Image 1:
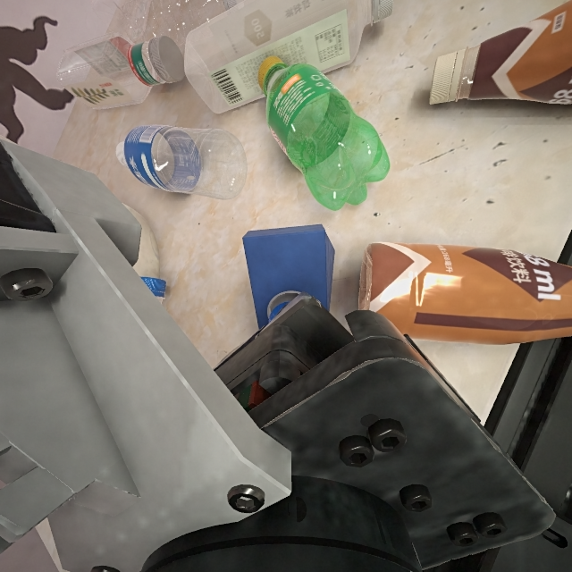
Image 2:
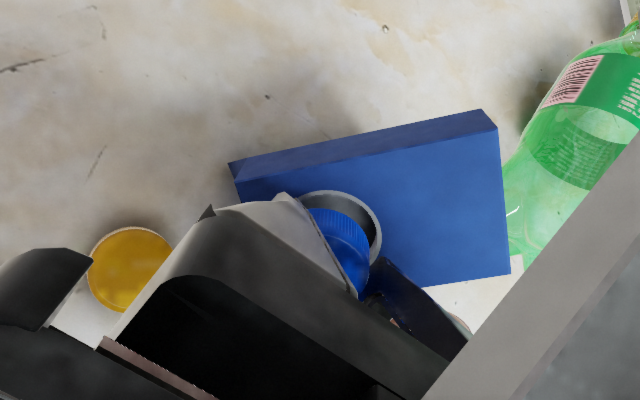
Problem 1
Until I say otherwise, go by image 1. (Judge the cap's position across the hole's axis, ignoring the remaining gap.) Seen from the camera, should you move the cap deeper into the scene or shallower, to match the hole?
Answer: Shallower

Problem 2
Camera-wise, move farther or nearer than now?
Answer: Nearer
